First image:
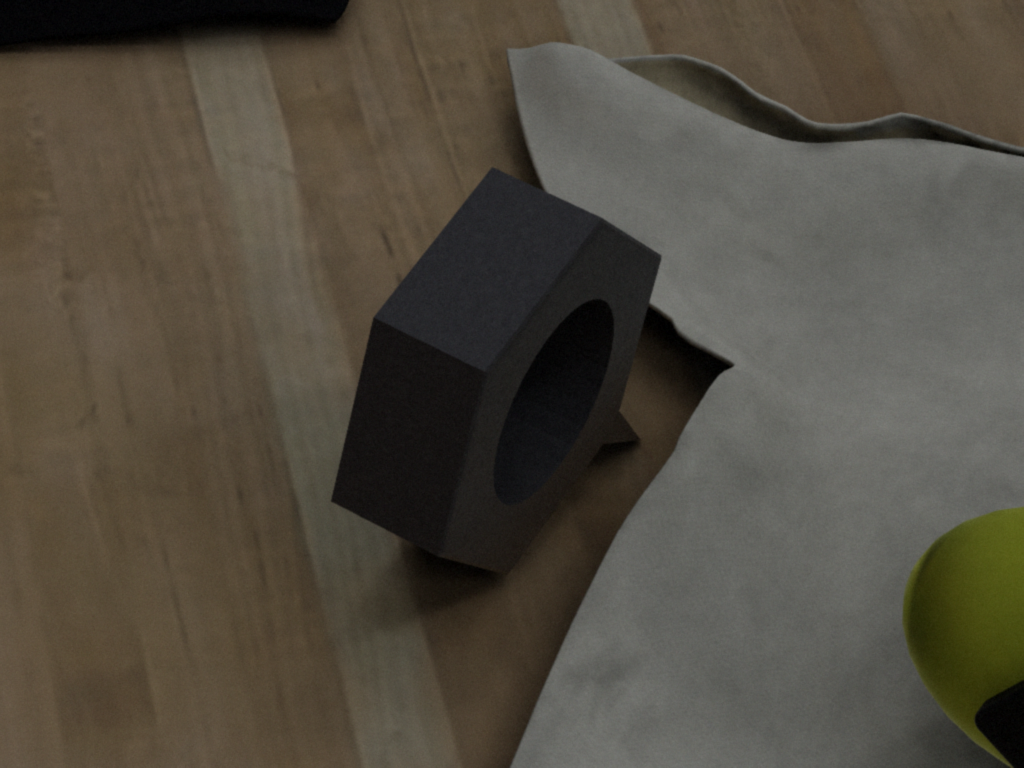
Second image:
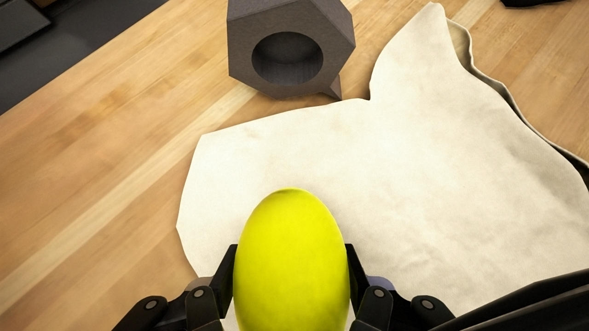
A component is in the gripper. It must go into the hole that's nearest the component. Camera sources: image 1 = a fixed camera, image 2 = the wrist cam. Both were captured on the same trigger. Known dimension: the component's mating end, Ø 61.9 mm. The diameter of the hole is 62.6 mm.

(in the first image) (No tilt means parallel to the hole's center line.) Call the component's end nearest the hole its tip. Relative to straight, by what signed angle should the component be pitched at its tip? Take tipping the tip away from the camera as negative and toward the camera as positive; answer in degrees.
+3°

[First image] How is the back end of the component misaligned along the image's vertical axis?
Tilted up

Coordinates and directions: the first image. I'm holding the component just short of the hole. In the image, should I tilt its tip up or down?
Up
